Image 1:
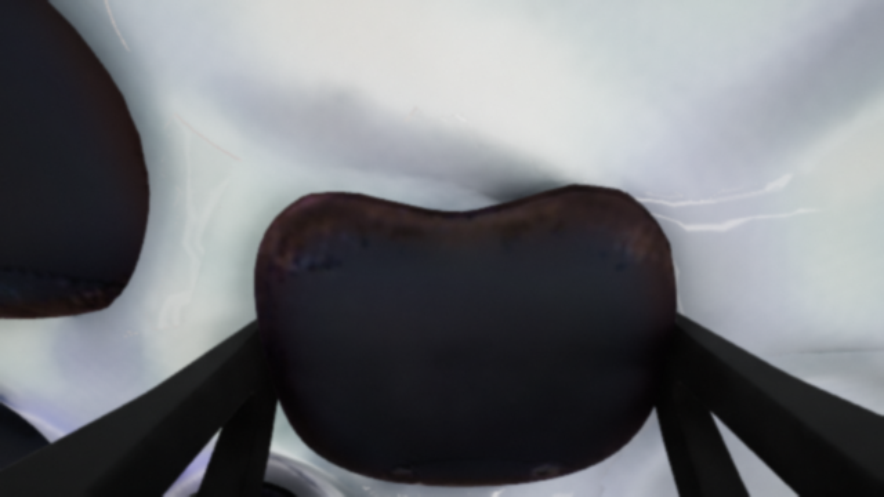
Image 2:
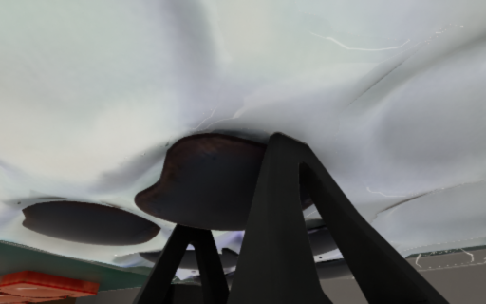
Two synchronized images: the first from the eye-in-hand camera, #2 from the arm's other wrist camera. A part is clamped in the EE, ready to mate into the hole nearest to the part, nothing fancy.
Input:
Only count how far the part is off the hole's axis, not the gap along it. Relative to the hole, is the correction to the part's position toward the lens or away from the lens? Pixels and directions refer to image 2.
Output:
Away from the lens
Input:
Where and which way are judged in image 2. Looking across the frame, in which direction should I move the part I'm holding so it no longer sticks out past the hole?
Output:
To the right.
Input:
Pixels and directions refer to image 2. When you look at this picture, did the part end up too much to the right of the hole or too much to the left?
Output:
left
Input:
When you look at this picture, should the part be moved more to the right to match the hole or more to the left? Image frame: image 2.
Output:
right
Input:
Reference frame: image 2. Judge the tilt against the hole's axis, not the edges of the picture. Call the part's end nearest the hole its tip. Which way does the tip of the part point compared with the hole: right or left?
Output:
Left
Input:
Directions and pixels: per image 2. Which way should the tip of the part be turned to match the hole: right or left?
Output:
Right
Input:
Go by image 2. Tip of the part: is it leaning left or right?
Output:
Left.
